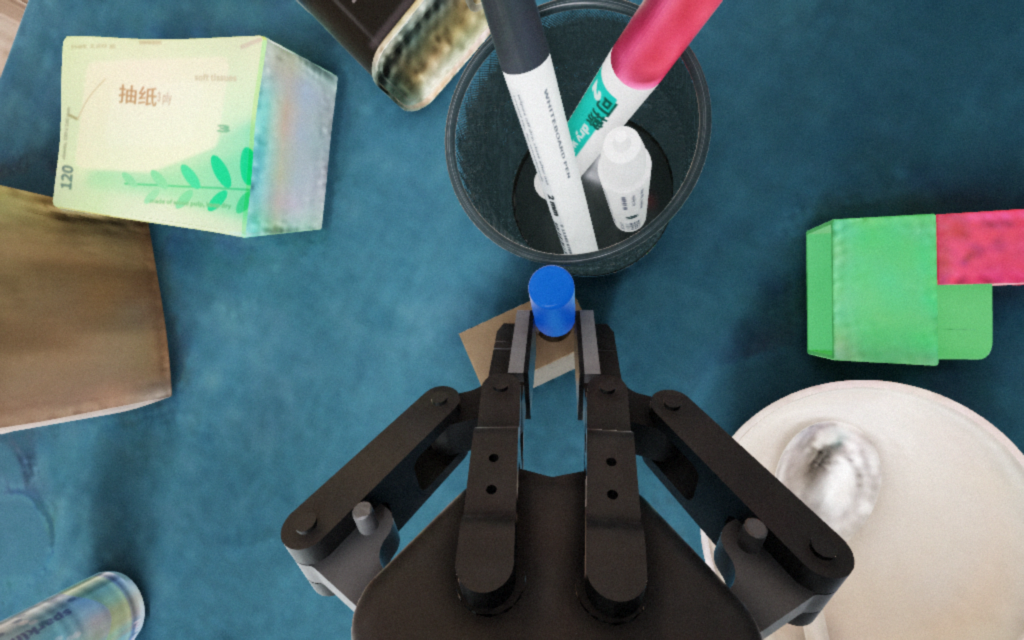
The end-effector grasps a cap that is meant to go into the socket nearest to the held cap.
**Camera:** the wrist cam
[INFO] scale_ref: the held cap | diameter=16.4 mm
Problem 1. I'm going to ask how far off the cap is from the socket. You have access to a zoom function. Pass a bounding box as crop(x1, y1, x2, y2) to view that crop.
crop(480, 230, 630, 380)
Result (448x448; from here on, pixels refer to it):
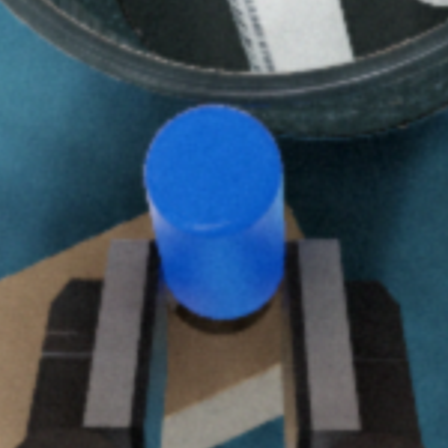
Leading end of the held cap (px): (223, 258)
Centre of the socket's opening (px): (220, 279)
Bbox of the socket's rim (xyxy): [163, 226, 277, 334]
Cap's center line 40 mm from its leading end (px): (212, 172)
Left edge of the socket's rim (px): (163, 283)
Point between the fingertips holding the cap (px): (223, 329)
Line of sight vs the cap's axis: 13°
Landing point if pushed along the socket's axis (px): (227, 314)
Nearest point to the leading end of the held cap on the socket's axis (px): (215, 219)
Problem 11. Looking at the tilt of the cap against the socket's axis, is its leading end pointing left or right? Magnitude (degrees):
Right, 1°
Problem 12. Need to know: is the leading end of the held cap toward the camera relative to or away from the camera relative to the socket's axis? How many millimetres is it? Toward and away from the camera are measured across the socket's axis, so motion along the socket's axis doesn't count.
Toward, 5.5 mm
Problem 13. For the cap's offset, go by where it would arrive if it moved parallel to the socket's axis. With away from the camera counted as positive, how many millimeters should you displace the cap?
5.5 mm
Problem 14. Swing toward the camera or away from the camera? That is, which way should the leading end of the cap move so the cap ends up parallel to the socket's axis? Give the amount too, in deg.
Toward, 5°
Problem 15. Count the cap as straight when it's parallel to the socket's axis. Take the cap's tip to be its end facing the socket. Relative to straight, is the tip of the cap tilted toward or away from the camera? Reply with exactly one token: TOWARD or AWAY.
AWAY
